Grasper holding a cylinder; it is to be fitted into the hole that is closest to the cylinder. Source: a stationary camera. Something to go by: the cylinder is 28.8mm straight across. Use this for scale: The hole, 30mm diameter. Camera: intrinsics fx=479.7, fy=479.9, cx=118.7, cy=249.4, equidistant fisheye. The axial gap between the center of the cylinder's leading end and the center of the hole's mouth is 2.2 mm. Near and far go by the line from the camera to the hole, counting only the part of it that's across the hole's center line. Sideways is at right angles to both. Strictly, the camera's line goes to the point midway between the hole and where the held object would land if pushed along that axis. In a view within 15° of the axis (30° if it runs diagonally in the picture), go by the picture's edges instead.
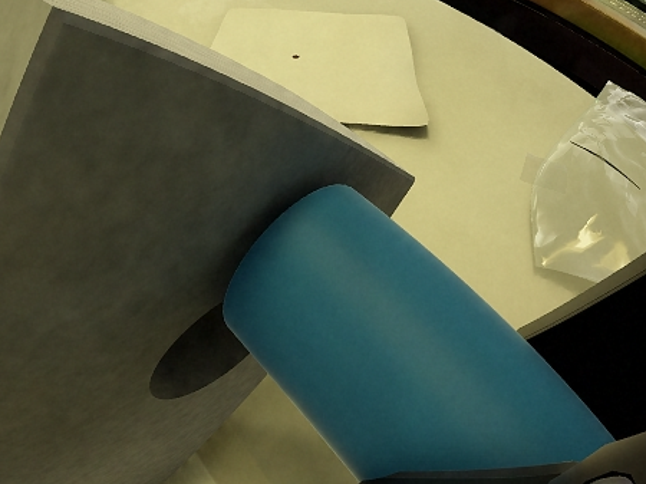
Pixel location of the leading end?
(294, 261)
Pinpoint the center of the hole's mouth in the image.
(221, 345)
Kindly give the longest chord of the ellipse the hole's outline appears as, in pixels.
170 px
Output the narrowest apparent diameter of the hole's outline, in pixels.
59 px
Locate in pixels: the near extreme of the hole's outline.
(190, 325)
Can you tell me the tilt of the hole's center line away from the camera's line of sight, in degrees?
69.6 degrees
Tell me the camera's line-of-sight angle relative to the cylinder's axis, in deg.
66.5 degrees
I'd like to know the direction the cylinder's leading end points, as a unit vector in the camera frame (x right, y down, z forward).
[-0.48, -0.61, 0.63]
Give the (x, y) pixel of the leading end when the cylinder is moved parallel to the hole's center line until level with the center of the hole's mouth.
(285, 252)
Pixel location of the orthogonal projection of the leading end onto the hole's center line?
(228, 354)
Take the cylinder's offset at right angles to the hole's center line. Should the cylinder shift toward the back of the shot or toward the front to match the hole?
Toward the back
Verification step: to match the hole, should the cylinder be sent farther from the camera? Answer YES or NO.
YES
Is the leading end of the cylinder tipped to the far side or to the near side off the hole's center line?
far side
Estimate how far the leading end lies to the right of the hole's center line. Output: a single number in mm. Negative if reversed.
18.3
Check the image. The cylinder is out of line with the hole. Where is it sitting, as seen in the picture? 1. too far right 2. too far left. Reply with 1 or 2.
1
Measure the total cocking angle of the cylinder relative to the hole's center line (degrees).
1.9 degrees
